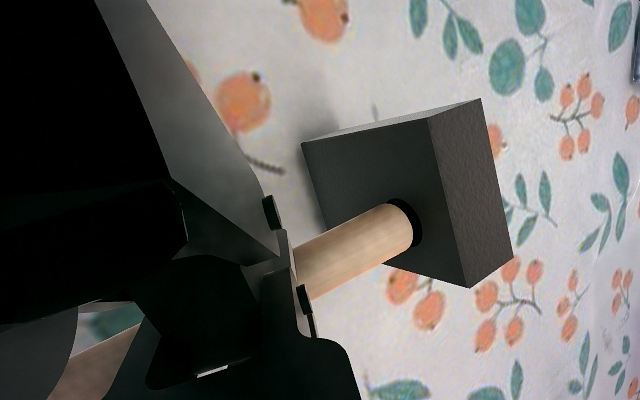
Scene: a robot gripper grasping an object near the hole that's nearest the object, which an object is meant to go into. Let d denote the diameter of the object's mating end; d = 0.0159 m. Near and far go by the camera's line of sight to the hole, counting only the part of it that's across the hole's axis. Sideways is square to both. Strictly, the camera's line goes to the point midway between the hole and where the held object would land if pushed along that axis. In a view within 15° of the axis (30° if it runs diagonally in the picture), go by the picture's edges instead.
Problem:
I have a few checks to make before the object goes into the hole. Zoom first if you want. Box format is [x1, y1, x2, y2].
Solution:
[280, 110, 480, 310]
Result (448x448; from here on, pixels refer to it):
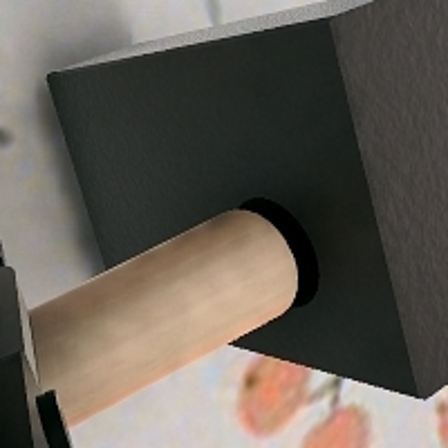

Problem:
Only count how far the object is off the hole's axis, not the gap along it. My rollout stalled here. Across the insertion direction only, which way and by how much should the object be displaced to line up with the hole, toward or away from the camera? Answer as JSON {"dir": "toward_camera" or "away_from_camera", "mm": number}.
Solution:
{"dir": "away_from_camera", "mm": 3}

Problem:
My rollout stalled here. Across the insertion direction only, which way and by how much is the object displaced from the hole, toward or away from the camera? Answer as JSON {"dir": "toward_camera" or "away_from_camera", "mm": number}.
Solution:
{"dir": "toward_camera", "mm": 3}

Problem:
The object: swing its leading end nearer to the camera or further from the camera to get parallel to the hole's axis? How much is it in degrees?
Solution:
4° further
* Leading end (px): [273, 251]
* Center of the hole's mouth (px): [273, 253]
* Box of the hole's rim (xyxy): [233, 197, 318, 307]
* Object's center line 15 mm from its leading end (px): [188, 296]
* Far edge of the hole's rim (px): [244, 268]
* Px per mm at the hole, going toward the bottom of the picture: 7.0
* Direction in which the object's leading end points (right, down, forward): [0.85, -0.37, 0.38]
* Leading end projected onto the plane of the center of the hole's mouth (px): [285, 245]
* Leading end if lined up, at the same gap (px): [262, 259]
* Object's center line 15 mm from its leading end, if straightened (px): [192, 294]
